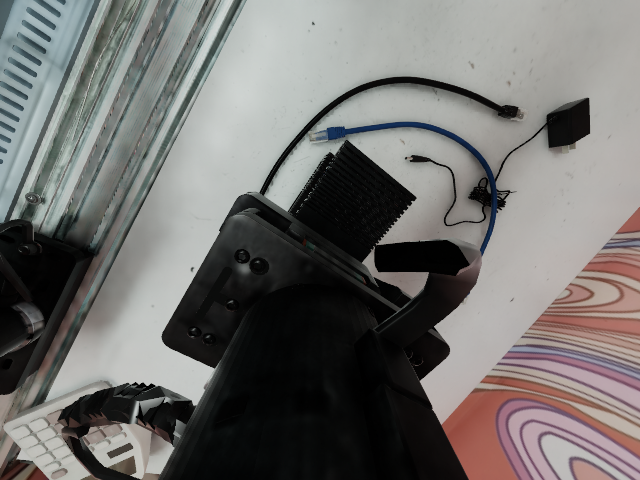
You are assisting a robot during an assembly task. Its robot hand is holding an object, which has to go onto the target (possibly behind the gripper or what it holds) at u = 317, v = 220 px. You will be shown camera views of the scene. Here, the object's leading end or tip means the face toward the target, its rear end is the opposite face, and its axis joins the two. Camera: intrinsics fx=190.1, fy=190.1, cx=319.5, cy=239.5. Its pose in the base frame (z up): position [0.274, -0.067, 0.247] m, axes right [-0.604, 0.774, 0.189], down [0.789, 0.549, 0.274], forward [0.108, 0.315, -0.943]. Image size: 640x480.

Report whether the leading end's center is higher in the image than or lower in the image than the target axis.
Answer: lower
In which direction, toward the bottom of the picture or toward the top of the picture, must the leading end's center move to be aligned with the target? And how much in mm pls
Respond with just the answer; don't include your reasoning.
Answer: up, 5.1 mm
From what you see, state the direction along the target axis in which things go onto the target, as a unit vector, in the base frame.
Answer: [0.00, 0.00, -1.00]
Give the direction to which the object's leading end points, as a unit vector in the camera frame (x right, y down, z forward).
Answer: [-0.02, -0.31, 0.95]
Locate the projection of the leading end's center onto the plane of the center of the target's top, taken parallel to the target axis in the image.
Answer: [314, 225]
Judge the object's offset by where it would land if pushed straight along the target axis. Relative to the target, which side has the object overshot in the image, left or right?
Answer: Left
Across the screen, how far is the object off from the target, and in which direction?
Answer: 4.3 mm to the left
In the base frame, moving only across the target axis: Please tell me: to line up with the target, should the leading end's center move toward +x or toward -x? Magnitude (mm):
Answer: -x, 6.7 mm
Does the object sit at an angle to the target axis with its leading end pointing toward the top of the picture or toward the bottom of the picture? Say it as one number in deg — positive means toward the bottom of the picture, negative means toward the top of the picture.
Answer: -2
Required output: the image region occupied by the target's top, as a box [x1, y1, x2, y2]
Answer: [260, 150, 373, 279]
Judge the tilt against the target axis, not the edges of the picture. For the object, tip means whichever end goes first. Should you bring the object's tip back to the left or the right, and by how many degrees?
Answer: The left, 10°
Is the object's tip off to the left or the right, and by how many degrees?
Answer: The right, 10°
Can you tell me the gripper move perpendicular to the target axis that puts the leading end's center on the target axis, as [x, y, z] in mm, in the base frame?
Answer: [-6.7, 0.2, 0.0]
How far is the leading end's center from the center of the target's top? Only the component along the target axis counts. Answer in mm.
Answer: Unclear from nearly end-on: roughly 41 to 65 mm. A look from the side would settle it.
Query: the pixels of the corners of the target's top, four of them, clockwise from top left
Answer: [329, 150], [373, 187], [307, 279], [260, 254]
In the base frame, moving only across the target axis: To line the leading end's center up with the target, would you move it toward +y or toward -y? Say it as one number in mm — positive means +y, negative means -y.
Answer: 0.2
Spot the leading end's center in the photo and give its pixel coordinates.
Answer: [323, 237]
